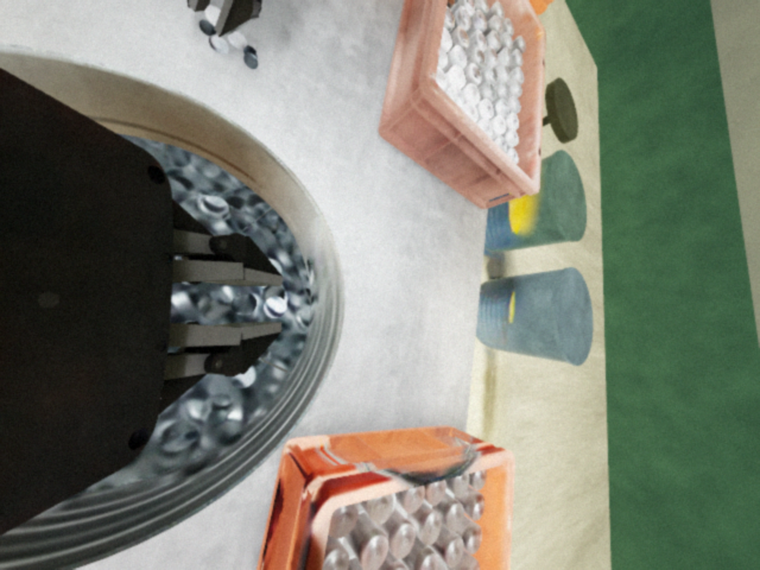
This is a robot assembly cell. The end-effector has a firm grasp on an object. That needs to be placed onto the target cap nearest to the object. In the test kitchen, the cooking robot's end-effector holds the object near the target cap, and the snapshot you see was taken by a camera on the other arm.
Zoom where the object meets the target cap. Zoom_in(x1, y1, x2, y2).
zoom_in(160, 0, 280, 120)
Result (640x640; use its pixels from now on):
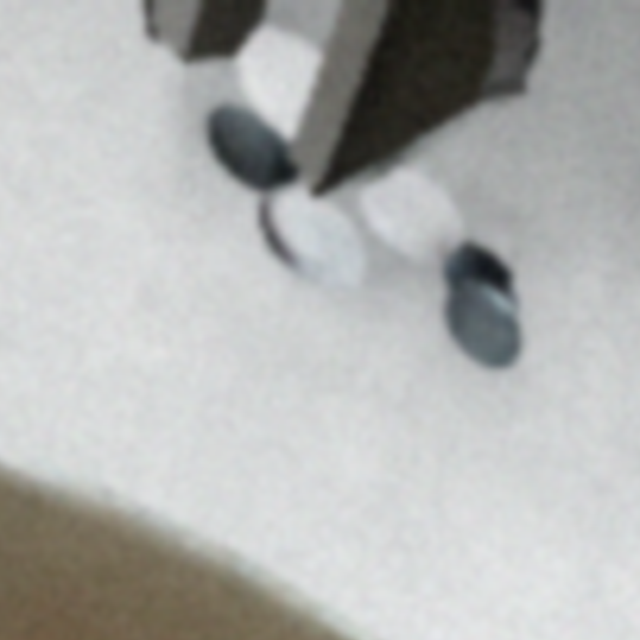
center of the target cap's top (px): (313, 232)
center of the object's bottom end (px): (296, 94)
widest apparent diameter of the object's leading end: 141 px
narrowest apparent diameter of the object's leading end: 81 px
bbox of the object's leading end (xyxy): [237, 36, 353, 150]
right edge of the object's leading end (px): (353, 124)
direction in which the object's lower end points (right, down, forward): [-0.56, -0.02, 0.83]
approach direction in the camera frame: [-0.58, 0.08, 0.81]
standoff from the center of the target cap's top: 22.8 mm
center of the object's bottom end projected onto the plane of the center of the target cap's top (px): (291, 194)
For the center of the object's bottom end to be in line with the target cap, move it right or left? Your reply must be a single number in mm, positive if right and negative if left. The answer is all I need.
4.2
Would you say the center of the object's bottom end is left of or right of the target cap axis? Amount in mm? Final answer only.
left, 4.2 mm
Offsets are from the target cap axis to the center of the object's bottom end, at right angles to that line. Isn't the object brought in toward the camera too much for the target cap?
No
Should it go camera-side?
Yes.
